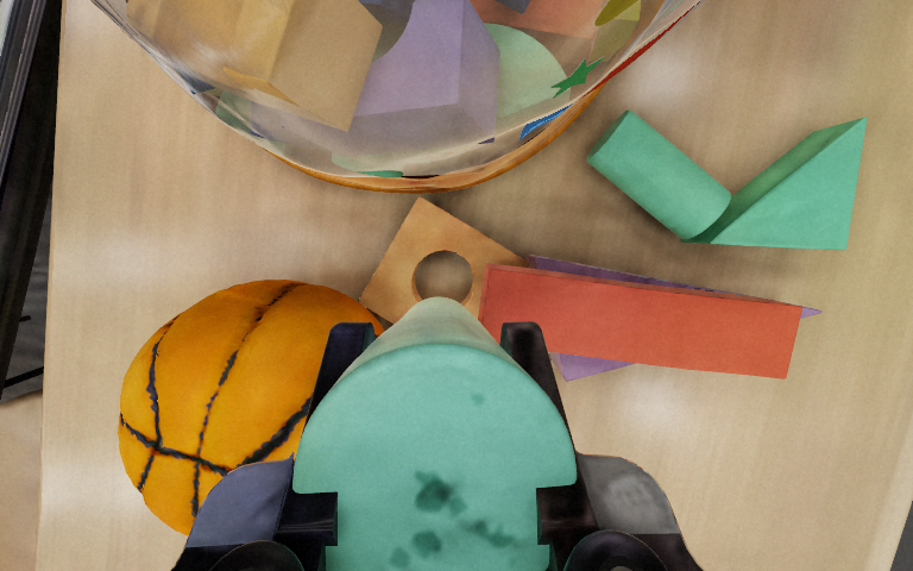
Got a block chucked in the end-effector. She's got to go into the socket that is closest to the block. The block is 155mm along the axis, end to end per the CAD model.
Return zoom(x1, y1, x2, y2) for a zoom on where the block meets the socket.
zoom(210, 160, 600, 550)
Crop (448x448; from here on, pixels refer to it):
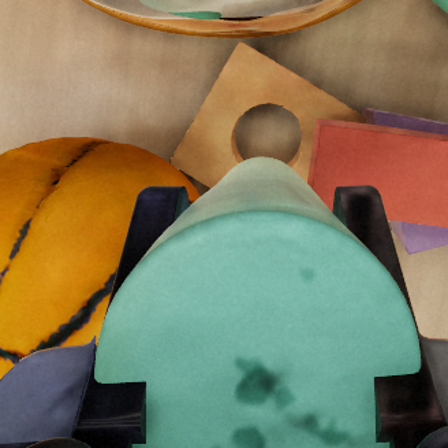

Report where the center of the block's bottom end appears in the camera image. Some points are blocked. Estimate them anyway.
[262, 200]

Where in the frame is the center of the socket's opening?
[267, 141]

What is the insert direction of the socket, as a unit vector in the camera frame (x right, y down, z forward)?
[0.00, -0.13, 0.99]

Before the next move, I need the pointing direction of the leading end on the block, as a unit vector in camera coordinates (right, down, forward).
[-0.04, -0.01, 1.00]

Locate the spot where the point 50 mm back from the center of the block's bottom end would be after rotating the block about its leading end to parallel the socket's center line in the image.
[255, 237]

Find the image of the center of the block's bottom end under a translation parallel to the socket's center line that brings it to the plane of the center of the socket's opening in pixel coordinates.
[266, 177]

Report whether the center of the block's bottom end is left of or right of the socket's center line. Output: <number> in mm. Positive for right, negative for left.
-0.8

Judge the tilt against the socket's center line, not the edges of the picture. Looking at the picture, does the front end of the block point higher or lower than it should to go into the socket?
lower

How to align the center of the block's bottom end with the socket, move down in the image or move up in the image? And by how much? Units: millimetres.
Up, 18.9 mm

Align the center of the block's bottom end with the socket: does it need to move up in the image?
Yes

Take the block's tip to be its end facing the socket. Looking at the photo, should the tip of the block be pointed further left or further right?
It should be pointed further right.

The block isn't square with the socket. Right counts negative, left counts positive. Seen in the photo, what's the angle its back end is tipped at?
-2°
